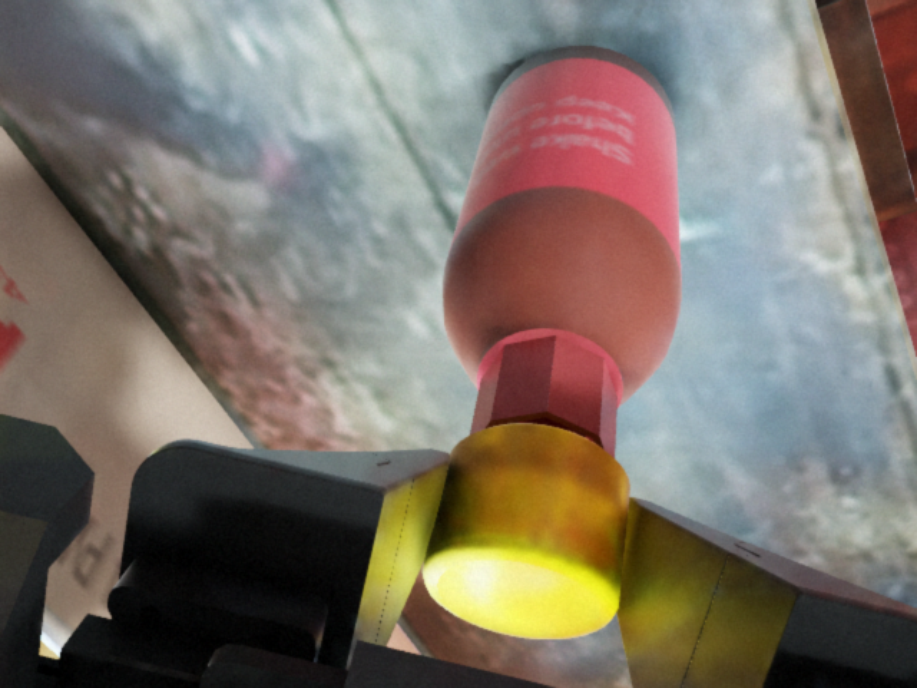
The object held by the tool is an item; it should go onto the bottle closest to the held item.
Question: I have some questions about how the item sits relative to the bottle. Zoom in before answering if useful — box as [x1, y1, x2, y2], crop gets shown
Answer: [380, 300, 720, 640]
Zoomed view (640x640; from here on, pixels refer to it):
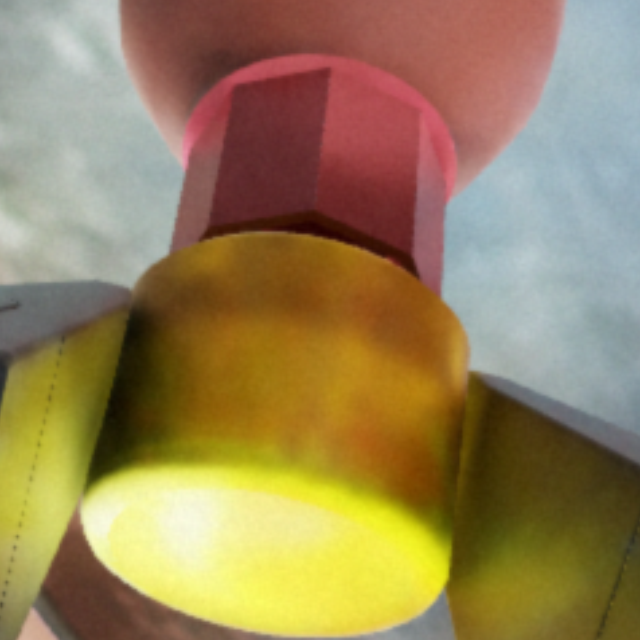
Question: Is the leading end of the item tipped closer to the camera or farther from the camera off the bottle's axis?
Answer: closer
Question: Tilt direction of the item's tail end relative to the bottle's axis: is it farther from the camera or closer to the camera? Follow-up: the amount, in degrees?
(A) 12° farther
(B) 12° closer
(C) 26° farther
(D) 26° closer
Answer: A
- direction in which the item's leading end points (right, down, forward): [0.19, -0.76, 0.62]
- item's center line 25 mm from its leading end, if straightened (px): (275, 520)
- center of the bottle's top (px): (299, 312)
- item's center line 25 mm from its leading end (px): (260, 550)
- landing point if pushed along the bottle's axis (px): (303, 283)
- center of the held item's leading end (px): (299, 320)
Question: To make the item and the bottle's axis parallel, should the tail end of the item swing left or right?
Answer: right
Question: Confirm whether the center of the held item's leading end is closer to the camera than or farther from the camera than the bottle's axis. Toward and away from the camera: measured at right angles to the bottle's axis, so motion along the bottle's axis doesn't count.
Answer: closer
